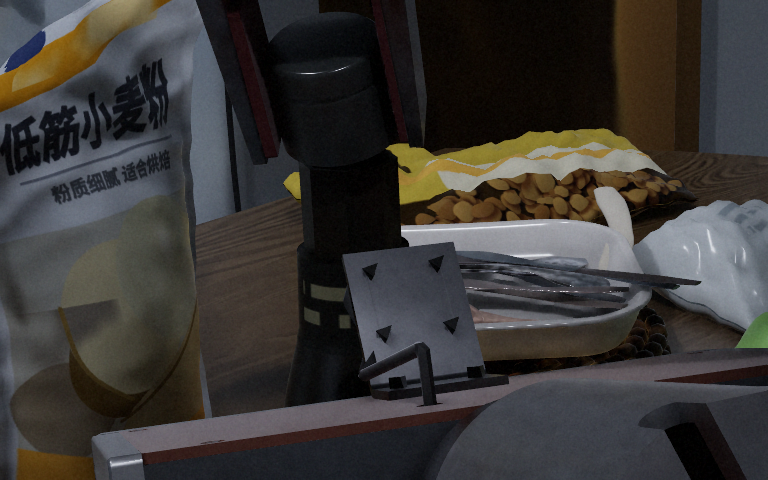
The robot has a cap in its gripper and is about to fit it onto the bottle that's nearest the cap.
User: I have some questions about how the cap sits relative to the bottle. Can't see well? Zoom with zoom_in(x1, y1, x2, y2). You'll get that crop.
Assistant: zoom_in(230, 10, 490, 270)
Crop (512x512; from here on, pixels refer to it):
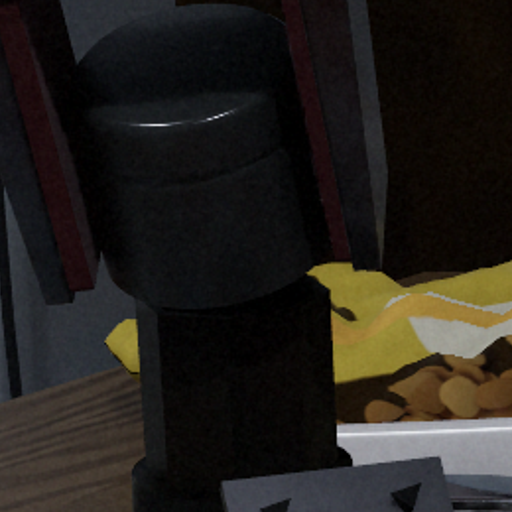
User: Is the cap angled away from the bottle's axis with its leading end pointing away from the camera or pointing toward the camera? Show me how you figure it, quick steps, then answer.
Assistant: If it were straight, the cap would be seen about 76° from end-on
It's seen about 57° from end-on
Its top leans 76 - 57 = 19° toward the camera, so its leading end points away from the camera
Answer: away
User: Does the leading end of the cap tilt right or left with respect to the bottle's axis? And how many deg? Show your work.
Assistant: Leading end at [222, 237]
20 mm back along its center line: [192, 107]
If it were straight, that would be at [213, 85]
The difference has a component of 22.3 px left
At about 7.87 px/mm, that's 22.3 / 7.87 = 2.8 mm
Its top leans asin(2.8 / 20) = 8° that way, so its leading end points right
Answer: right, 8 degrees
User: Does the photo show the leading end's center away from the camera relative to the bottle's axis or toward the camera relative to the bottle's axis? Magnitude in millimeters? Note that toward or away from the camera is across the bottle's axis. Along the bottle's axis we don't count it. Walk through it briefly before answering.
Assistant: Leading end at [222, 237], bottle at [232, 292]
Gap along the axis ≈ 8.9 mm
Pushed straight on, it lands at [225, 304]
Its miss has a component of 11.3 px toward the camera
Scale that way ≈ 1.97 px/mm
Offset = 11.3 / 1.97 = 5.7 mm
Answer: toward, 5.7 mm
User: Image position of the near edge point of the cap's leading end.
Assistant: [232, 304]
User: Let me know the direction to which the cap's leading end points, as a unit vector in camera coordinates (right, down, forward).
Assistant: [0.17, 0.78, 0.61]
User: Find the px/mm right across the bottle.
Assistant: 7.5
